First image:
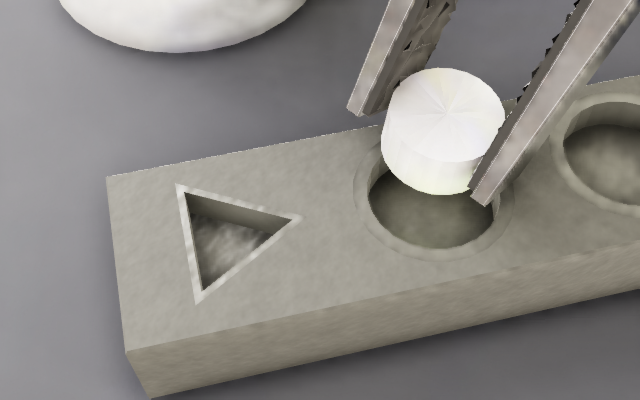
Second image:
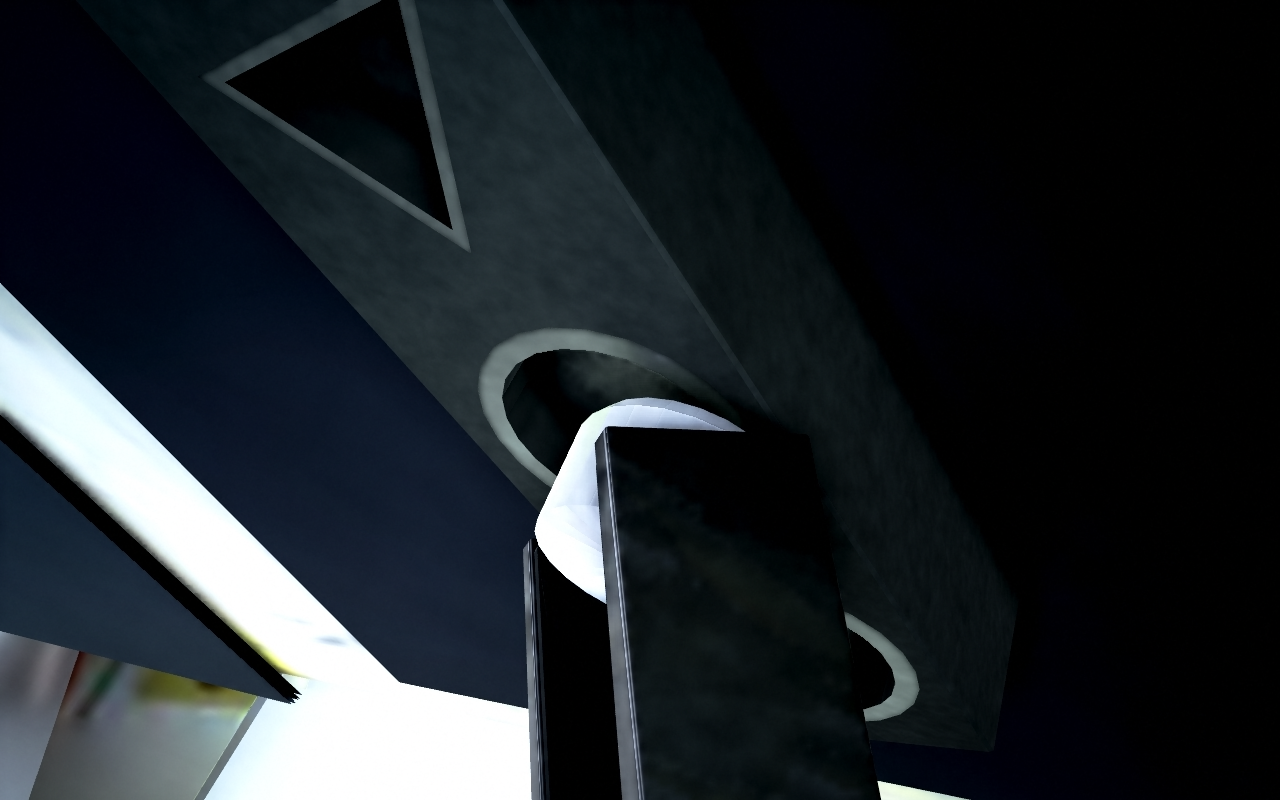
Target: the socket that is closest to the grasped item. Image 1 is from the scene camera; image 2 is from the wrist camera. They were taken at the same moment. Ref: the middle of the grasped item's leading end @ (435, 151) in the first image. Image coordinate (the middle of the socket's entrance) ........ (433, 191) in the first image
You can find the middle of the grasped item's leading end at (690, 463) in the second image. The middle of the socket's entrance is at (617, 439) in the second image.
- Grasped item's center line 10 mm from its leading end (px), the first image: (442, 128)
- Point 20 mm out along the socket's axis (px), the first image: (442, 143)
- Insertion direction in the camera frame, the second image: [0.35, -0.73, 0.58]
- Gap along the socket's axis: 2 mm
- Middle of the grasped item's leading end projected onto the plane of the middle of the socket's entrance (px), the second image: (695, 451)
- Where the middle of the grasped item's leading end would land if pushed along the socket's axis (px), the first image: (434, 156)

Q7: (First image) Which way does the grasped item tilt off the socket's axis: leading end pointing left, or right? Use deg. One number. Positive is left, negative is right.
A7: 3

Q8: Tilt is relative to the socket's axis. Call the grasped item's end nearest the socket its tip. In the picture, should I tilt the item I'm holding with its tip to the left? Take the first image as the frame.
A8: No

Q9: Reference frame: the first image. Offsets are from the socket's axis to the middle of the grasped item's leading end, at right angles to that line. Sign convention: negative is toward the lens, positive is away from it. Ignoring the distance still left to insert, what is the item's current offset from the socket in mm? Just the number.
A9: 11

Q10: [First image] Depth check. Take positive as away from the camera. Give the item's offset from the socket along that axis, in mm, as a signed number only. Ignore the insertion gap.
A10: +11

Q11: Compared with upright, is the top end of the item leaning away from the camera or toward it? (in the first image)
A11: toward

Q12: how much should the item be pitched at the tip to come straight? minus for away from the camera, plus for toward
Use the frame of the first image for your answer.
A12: +2°
